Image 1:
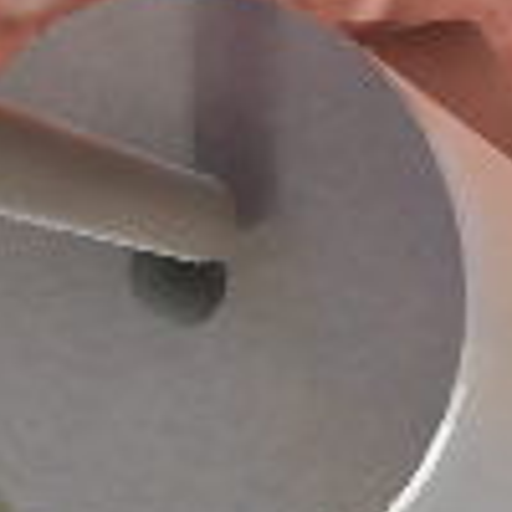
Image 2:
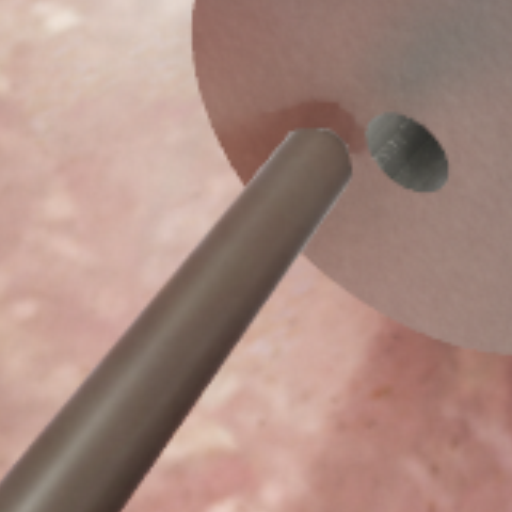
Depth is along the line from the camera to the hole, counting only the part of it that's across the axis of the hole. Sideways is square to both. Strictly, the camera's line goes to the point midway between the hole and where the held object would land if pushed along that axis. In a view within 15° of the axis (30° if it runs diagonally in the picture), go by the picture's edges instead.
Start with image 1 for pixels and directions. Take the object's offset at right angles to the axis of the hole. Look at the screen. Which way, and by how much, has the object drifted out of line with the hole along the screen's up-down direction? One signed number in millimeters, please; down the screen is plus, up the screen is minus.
-4.9 mm

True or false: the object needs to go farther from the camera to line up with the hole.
True

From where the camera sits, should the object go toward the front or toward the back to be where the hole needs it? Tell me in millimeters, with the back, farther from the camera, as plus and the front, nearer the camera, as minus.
+2.9 mm

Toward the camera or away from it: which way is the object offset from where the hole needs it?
Toward

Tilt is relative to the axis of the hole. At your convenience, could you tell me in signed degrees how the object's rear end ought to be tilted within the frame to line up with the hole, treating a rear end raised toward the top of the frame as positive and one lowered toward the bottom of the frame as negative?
+7°
